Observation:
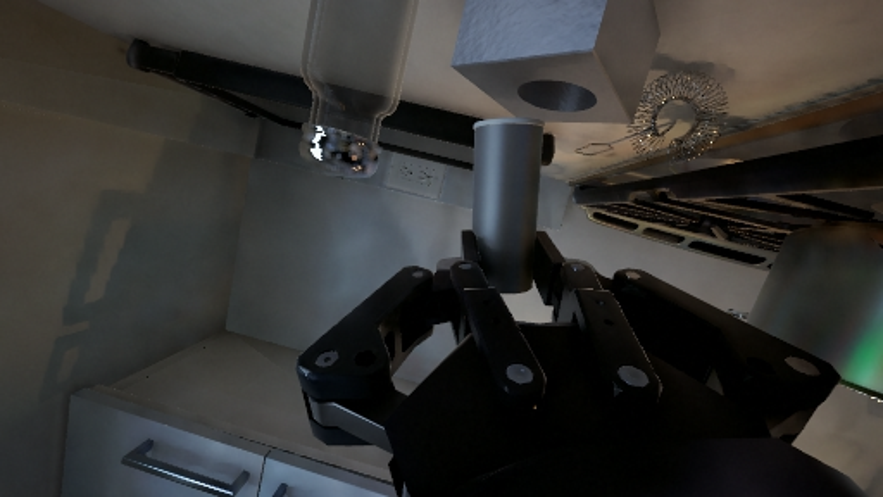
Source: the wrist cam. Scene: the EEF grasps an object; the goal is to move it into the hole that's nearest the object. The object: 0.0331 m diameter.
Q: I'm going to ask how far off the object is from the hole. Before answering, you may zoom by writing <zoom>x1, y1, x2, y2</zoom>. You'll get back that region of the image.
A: <zoom>370, 0, 710, 340</zoom>
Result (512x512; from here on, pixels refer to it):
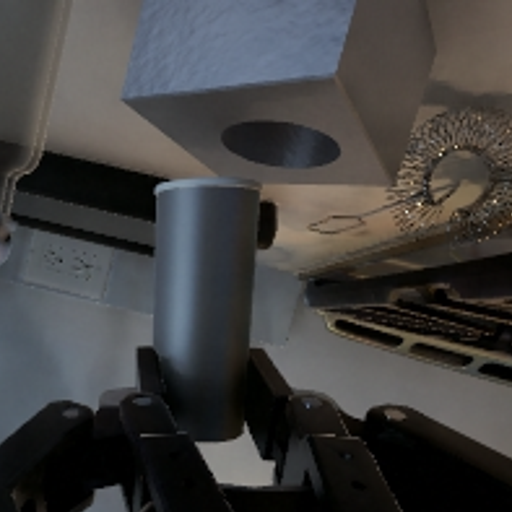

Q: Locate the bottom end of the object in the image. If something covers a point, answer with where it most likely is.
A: (207, 186)

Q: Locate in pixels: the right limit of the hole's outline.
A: (338, 157)

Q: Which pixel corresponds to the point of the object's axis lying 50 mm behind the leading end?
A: (200, 343)

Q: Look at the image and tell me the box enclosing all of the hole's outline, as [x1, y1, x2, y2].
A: [220, 120, 341, 168]

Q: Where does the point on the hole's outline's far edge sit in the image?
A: (270, 165)

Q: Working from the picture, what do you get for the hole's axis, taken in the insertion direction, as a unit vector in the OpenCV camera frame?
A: [0.23, -0.96, -0.14]

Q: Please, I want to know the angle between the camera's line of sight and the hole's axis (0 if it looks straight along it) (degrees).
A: 70 degrees

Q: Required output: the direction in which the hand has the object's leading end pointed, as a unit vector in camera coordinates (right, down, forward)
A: [0.01, -0.98, -0.21]

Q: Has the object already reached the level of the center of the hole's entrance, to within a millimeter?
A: No

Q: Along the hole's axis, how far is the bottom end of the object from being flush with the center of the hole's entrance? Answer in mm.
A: 15.5 mm

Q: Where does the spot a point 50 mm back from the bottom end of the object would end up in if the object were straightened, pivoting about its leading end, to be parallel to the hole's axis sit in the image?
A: (167, 340)

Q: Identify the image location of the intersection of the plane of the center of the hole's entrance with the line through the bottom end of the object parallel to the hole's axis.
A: (220, 135)

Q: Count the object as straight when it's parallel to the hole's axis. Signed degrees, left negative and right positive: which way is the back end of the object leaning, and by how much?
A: +12°

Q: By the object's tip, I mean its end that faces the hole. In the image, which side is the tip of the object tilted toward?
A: Left

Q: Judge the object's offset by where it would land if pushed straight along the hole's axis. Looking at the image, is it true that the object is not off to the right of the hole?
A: Yes

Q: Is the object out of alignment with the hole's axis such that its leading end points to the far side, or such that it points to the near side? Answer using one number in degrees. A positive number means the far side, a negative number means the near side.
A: -7
